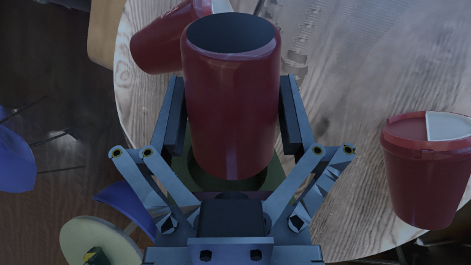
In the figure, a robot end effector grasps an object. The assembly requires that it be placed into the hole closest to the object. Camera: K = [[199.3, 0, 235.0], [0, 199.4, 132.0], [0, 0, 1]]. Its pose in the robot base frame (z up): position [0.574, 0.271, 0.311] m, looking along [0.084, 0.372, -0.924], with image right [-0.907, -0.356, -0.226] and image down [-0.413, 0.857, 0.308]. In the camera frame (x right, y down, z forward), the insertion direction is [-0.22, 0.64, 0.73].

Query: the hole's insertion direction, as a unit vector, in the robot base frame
[0.00, 0.90, -0.43]
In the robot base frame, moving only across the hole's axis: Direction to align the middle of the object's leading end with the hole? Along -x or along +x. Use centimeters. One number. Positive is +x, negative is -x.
-0.2
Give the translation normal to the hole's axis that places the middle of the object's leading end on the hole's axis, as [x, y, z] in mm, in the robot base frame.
[-2.5, 3.2, 6.8]
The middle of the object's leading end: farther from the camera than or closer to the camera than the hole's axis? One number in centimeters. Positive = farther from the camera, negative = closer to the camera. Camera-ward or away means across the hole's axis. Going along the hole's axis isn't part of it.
+0.8
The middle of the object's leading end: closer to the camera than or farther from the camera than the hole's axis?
Farther
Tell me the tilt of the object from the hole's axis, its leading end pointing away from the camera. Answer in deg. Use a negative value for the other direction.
+6
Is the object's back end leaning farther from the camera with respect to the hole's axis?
No
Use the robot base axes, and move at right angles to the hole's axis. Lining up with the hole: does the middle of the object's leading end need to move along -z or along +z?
+z
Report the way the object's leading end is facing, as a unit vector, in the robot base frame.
[-0.20, 0.82, -0.53]
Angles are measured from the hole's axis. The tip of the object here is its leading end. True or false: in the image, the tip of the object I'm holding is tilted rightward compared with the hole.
True
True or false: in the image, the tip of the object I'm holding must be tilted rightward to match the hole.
False
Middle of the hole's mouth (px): (228, 160)
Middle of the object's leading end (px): (233, 142)
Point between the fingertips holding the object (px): (232, 74)
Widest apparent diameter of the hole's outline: 82 px
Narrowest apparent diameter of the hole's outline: 68 px
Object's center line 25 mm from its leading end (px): (233, 126)
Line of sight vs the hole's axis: 35°
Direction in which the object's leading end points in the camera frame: [0.01, 0.63, 0.78]
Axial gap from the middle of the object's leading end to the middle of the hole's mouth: 2.1 cm
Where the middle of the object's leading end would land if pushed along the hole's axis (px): (229, 154)
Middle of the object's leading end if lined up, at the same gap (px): (232, 148)
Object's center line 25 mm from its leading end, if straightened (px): (239, 126)
